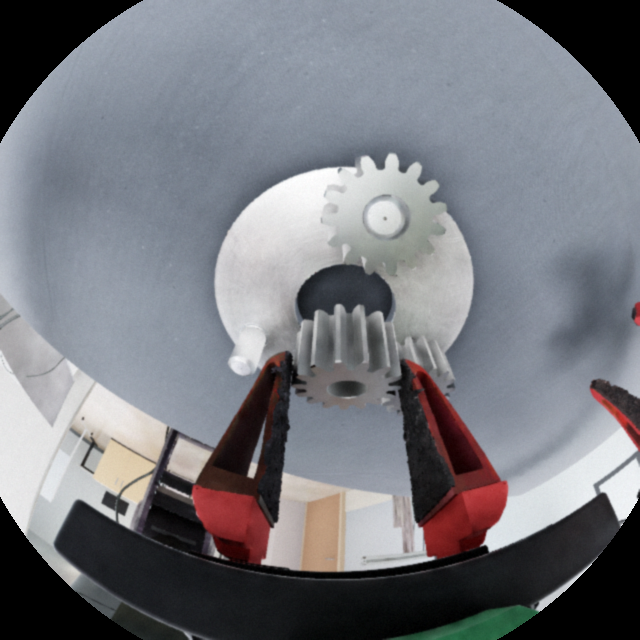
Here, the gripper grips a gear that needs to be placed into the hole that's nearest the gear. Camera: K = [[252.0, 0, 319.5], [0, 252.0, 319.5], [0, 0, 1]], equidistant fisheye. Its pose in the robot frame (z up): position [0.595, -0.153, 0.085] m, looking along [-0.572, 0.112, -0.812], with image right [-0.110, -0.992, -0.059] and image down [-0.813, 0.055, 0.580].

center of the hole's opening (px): x=345, y=311
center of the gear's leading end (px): x=346, y=337
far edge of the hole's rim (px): x=346, y=349
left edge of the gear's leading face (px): x=298, y=338
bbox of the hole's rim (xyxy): [295, 265, 395, 349]
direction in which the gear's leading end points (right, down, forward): [0.05, -0.75, 0.66]
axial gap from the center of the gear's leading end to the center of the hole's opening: 20.6 mm
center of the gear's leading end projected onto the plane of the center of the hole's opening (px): x=345, y=311
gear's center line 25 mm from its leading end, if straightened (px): x=347, y=381
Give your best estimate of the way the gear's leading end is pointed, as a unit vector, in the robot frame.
[0.23, -0.01, -0.97]
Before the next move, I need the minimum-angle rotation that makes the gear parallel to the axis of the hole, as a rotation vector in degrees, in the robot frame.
[1, 13, 0]
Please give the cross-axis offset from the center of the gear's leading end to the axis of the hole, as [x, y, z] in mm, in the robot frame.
[0.0, 0.0, 0.0]
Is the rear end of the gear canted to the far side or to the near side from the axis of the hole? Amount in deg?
far side, 13 degrees
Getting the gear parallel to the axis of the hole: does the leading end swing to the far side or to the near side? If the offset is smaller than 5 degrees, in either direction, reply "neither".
far side
